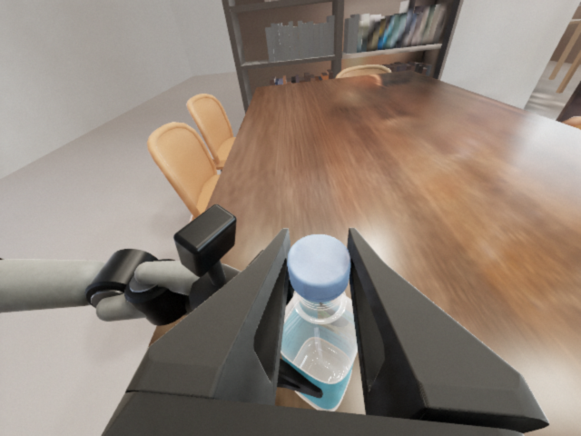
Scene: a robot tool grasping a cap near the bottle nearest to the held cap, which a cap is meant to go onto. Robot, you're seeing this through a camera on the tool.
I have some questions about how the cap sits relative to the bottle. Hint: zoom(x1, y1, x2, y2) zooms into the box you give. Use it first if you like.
zoom(240, 230, 360, 350)
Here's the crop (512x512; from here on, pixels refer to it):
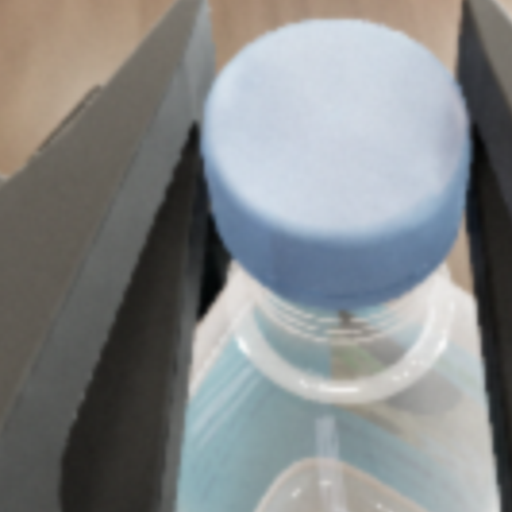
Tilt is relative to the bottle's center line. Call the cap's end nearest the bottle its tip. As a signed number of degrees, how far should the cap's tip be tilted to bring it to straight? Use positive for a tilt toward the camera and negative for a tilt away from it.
+5°
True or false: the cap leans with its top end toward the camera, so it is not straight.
True
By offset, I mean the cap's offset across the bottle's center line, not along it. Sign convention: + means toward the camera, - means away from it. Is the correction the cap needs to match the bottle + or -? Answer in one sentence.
The correction is -.
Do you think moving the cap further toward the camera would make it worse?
Yes
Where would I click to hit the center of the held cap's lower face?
(335, 190)
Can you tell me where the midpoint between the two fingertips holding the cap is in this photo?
(333, 28)
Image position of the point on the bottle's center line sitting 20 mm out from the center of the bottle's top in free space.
(335, 125)
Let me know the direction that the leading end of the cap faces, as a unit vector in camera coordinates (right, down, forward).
[0.10, 0.70, 0.71]
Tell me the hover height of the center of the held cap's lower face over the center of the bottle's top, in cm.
1.04 cm
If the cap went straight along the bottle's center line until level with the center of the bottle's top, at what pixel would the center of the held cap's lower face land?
(336, 239)
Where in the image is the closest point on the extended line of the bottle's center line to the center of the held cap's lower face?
(336, 174)
